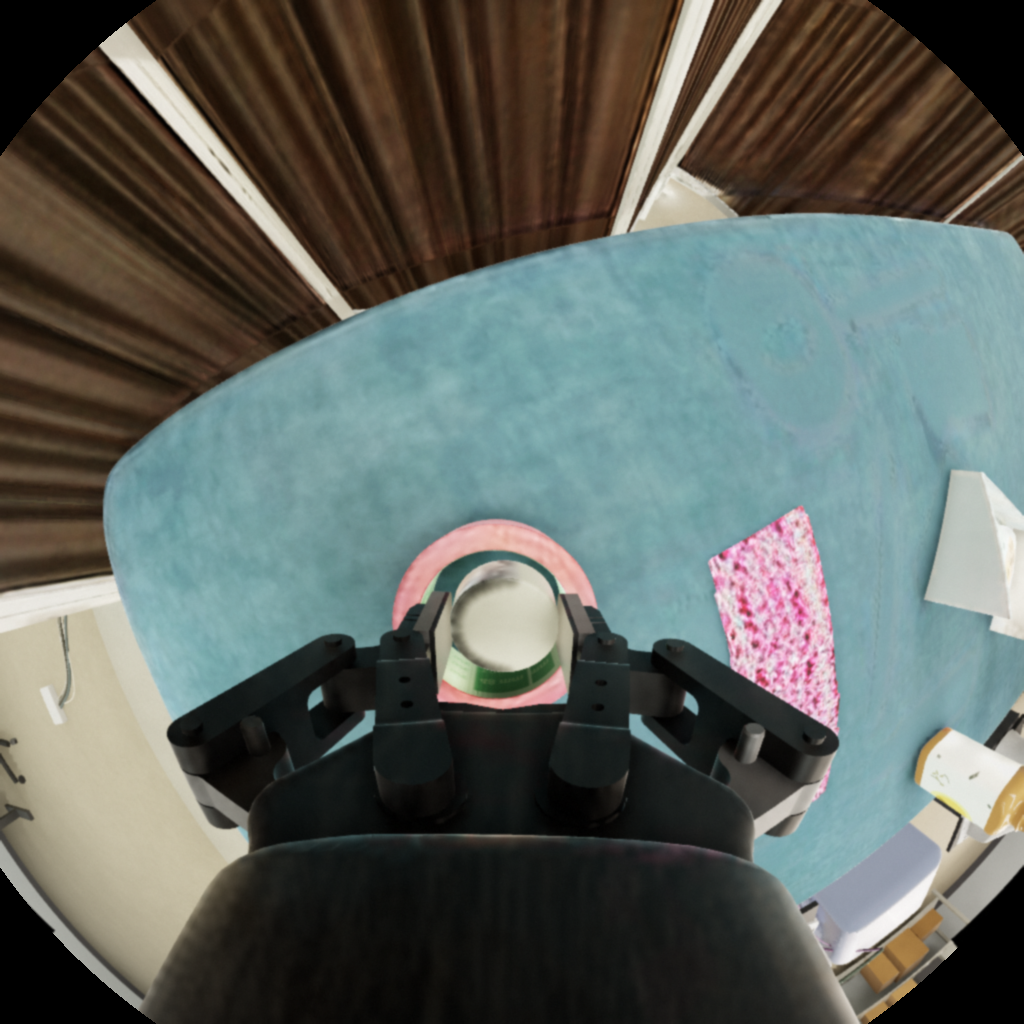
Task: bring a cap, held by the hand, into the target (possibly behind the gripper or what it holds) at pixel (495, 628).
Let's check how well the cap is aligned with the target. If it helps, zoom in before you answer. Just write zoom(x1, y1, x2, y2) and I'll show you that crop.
zoom(320, 350, 760, 790)
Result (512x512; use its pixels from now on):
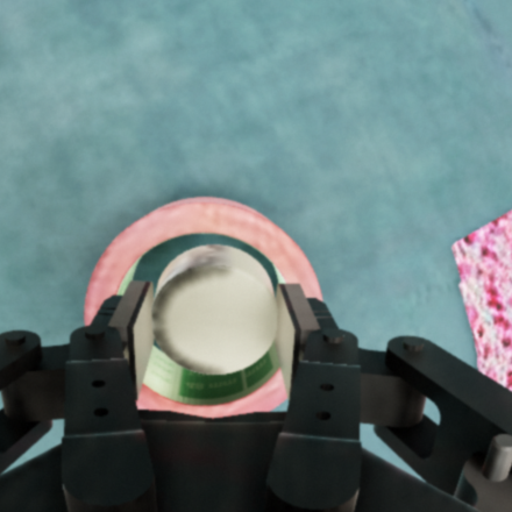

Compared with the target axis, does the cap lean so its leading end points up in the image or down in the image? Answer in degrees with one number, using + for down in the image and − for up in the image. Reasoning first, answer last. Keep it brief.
Leading end at [214, 298]
10 mm back along its center line: [214, 311]
If it were straight, that would be at [215, 305]
The difference has a component of 6.6 px down in the image
At about 2.92 px/mm, that's 6.6 / 2.92 = 2.3 mm
Its rear end leans asin(2.3 / 10) = 13° that way, so its leading end points up in the image
So: -13

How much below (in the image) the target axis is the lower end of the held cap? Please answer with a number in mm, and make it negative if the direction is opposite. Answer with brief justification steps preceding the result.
Leading end at [214, 298], target at [203, 324]
Gap along the axis ≈ 27.9 mm
Pushed straight in, it lands at [214, 281]
Its miss has a component of 42.8 px up in the image
Scale that way ≈ 2.38 px/mm
Offset = 42.8 / 2.38 = 18.0 mm
So: -18.0

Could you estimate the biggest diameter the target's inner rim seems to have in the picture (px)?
184 px

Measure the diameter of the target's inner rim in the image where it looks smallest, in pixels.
173 px

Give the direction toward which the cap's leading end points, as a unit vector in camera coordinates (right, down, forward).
[-0.01, -0.25, 0.97]
